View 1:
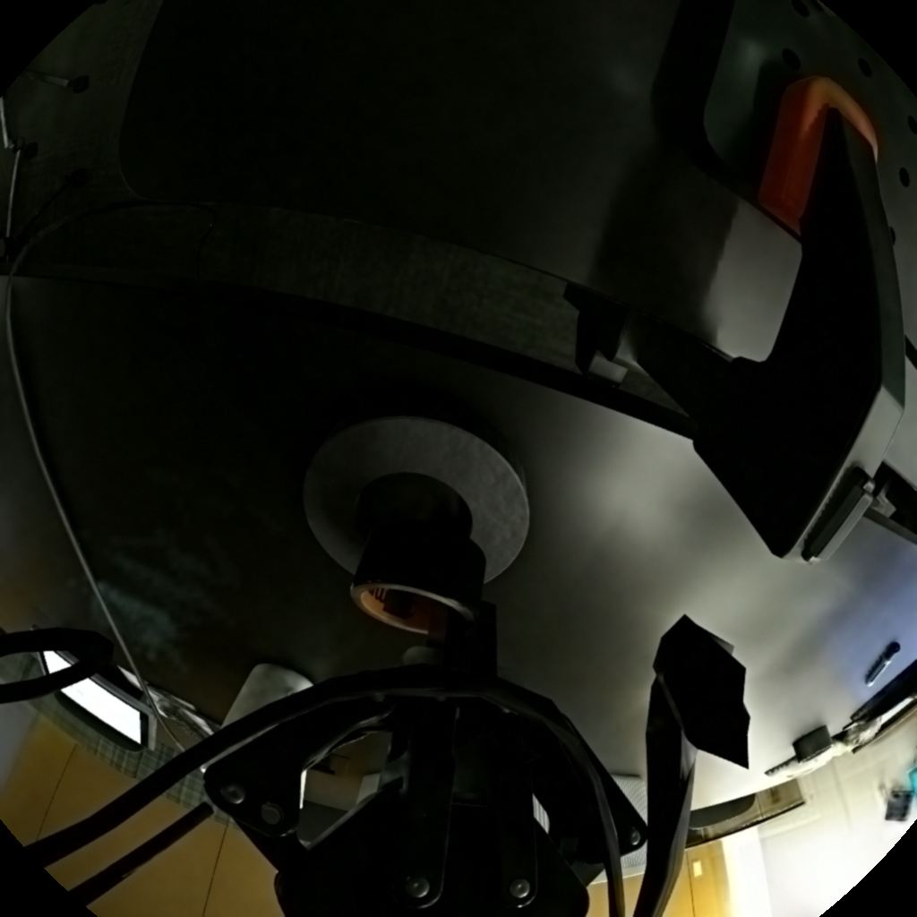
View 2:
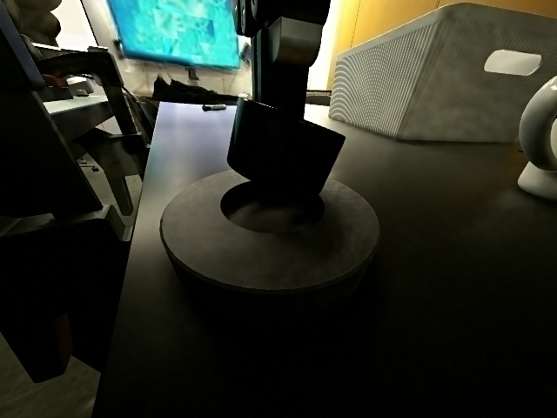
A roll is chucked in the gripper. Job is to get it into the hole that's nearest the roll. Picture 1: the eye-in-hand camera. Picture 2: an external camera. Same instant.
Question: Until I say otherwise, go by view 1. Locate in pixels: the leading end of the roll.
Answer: [426, 553]
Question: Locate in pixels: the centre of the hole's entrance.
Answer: [412, 522]
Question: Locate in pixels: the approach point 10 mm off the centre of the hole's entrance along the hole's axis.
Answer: [408, 539]
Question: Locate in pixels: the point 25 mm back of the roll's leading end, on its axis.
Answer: [411, 610]
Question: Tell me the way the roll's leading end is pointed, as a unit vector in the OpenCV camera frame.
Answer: [0.18, -0.71, 0.68]
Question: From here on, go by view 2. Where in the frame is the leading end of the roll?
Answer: [275, 173]
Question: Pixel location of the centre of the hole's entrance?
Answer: [273, 199]
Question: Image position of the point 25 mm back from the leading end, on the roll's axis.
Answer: [293, 118]
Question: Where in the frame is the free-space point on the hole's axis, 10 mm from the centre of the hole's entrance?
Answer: [274, 180]
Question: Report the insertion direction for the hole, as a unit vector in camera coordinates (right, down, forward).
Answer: [-0.05, 0.83, 0.55]
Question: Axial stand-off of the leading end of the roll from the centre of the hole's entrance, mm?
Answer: 9.3 mm
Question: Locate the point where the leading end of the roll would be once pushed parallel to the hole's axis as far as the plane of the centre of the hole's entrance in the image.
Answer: [275, 190]
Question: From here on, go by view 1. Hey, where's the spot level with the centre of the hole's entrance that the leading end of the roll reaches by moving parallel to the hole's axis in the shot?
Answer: [429, 537]
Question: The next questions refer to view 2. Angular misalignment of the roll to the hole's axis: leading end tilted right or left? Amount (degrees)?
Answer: left, 15 degrees
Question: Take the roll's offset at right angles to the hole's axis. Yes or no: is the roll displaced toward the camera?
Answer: No
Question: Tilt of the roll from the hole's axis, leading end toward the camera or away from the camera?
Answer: toward
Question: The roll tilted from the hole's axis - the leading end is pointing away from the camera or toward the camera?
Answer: toward
